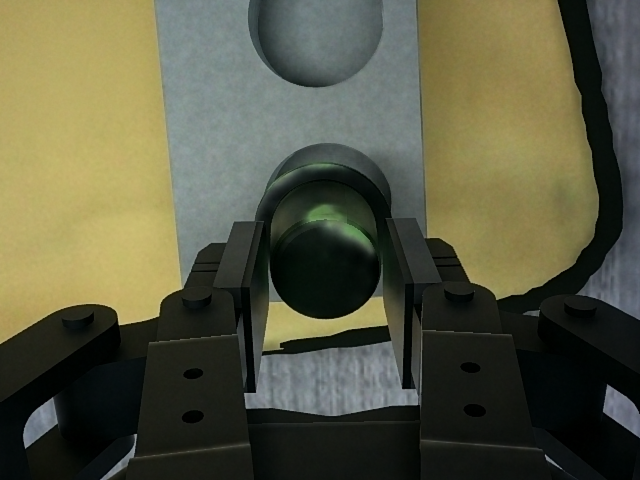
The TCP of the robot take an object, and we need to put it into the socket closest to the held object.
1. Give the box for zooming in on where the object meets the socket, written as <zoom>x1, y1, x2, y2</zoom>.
<zoom>170, 100, 460, 390</zoom>
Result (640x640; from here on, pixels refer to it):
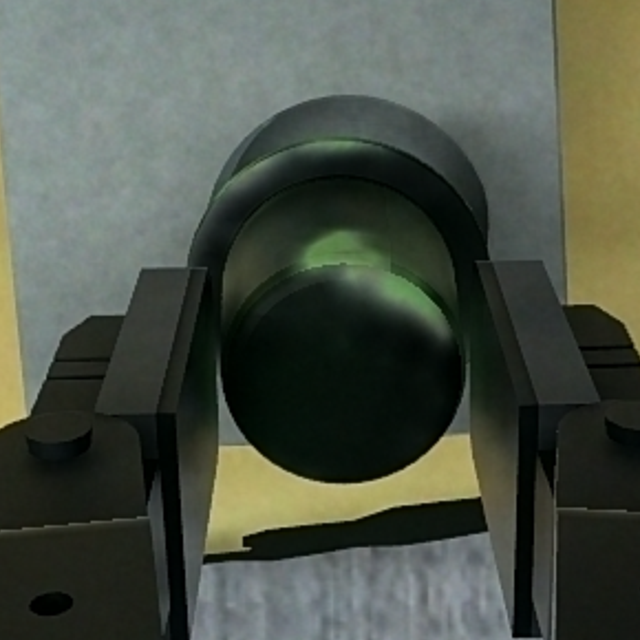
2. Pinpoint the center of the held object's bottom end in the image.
[338, 285]
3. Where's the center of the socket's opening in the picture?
[347, 240]
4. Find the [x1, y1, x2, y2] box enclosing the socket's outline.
[204, 94, 493, 382]
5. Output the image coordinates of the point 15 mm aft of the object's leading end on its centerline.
[341, 330]
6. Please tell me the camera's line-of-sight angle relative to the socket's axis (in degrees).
8 degrees
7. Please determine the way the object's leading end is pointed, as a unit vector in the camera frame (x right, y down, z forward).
[-0.01, -0.32, 0.95]
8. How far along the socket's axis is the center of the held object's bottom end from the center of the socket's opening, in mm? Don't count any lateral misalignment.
Unclear from nearly end-on: roughly 14 to 34 mm. A side view would help.
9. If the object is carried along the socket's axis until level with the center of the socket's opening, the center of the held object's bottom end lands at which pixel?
[349, 259]
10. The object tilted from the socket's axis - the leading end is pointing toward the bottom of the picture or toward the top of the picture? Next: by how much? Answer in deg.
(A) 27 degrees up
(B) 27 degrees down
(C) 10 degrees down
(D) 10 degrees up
D
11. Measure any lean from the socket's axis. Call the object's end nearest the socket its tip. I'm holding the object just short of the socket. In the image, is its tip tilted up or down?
Up
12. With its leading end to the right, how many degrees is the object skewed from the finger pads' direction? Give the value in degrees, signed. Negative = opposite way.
0
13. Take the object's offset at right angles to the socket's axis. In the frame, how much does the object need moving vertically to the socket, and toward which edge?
2.4 mm, toward the top edge
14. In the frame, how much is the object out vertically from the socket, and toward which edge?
2.4 mm, toward the bottom edge
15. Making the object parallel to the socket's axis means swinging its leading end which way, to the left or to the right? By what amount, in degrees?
right, 5 degrees
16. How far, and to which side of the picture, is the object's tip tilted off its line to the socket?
5° to the left
